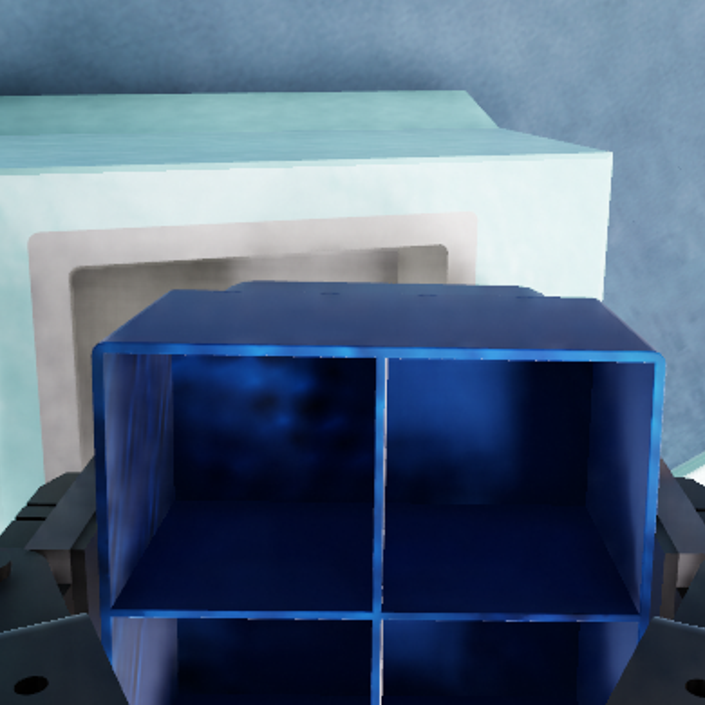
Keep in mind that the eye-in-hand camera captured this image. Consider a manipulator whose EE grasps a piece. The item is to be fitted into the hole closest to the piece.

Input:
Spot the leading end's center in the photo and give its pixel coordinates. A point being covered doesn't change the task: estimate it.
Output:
(383, 456)

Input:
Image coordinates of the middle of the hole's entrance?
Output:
(273, 435)

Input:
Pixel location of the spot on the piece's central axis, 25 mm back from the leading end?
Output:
(381, 508)

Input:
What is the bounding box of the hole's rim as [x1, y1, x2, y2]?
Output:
[68, 243, 448, 635]

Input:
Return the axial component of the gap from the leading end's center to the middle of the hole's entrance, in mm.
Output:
15.2 mm

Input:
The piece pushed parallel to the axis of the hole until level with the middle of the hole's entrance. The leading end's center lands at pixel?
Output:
(353, 425)

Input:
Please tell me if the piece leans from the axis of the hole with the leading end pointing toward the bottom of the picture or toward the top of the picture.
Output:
Down

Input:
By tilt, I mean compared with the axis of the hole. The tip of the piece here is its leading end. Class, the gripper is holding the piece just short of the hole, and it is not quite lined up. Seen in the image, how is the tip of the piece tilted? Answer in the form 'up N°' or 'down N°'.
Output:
down 6°

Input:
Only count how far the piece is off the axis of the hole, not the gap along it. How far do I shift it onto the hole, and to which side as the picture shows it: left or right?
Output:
15.0 mm to the left

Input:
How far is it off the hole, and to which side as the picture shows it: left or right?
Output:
15.0 mm to the right

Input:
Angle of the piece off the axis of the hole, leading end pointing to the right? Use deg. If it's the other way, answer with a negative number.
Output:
+22

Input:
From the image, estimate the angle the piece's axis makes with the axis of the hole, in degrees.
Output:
22°
